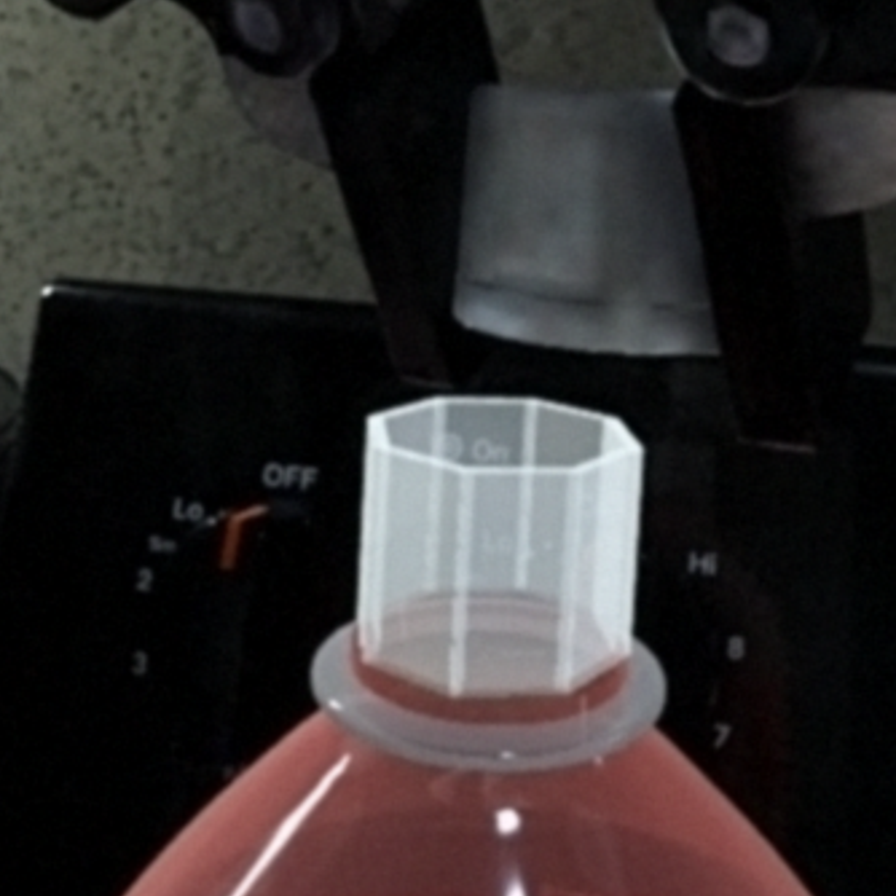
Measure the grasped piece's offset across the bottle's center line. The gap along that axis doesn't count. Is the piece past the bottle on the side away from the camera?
Yes
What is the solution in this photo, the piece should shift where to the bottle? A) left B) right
A
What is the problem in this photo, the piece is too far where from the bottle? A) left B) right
B
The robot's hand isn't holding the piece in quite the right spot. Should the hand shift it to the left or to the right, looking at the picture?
It should shift it to the left.
